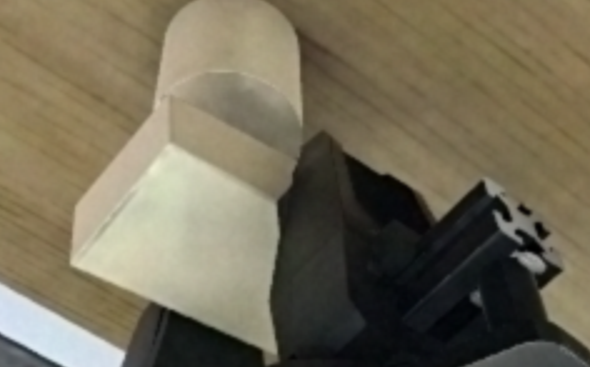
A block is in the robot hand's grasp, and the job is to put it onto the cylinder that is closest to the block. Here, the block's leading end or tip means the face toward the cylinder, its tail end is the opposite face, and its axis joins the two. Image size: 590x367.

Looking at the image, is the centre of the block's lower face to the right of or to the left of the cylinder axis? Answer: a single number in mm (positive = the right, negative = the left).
+7.2
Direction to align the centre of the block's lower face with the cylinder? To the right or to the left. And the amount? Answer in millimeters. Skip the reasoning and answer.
7.2 mm left
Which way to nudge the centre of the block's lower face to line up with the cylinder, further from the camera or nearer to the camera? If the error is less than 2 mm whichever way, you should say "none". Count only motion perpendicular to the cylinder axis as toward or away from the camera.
Nearer
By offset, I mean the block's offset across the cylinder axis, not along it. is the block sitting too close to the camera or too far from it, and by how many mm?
too far from the camera, 7.0 mm
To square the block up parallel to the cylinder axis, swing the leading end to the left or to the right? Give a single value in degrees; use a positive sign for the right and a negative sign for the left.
+6
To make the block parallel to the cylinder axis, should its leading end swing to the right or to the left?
Right
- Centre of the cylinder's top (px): [226, 133]
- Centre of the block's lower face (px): [261, 221]
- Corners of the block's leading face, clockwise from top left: [168, 90], [439, 235], [338, 330], [74, 206]
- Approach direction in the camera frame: [0.05, -0.53, 0.85]
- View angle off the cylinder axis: 39°
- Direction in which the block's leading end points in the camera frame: [-0.05, -0.51, 0.86]
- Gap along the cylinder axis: 16.3 mm
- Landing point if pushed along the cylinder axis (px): [262, 163]
